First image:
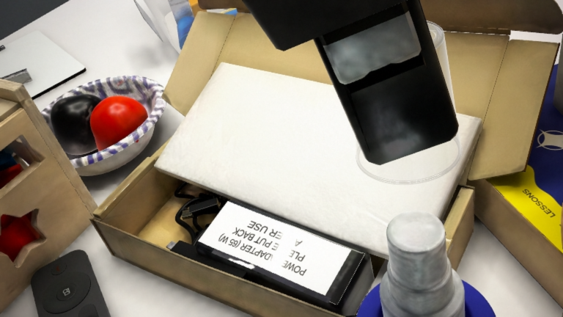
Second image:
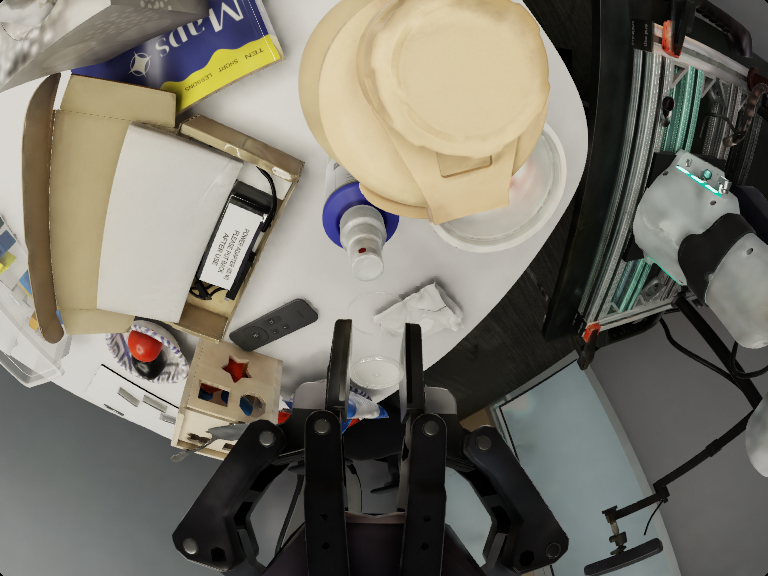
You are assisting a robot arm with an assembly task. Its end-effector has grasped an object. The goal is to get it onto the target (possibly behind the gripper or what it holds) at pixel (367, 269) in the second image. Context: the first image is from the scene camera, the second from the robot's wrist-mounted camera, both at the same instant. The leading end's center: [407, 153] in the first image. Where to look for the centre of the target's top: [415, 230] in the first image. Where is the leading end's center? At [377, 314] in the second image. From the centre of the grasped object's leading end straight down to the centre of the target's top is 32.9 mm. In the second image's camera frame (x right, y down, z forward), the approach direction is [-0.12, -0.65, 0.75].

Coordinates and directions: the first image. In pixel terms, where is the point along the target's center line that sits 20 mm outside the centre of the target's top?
[410, 183]
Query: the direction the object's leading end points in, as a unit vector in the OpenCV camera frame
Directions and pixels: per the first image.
[0.20, 0.81, 0.55]
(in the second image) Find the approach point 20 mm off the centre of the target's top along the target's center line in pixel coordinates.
[371, 294]
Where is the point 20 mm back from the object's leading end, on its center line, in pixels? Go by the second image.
[377, 348]
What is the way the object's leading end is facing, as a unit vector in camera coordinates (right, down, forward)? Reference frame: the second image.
[-0.01, -0.64, 0.77]
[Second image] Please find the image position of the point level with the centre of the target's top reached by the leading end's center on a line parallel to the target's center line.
[370, 269]
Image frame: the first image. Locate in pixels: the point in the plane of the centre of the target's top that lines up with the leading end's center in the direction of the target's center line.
[415, 234]
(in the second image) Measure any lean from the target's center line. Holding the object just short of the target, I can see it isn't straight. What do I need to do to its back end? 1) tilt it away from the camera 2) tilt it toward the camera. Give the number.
1
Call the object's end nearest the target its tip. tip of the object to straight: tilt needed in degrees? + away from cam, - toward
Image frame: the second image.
-2°
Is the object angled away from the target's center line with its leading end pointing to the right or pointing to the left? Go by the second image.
right
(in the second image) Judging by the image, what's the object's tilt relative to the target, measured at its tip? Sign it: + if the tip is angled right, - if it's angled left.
6°
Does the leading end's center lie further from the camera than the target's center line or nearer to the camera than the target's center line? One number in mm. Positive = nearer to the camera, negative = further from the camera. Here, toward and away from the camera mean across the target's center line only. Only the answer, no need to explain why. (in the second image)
-0.5
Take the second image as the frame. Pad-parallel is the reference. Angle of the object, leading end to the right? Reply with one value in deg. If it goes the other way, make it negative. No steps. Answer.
0
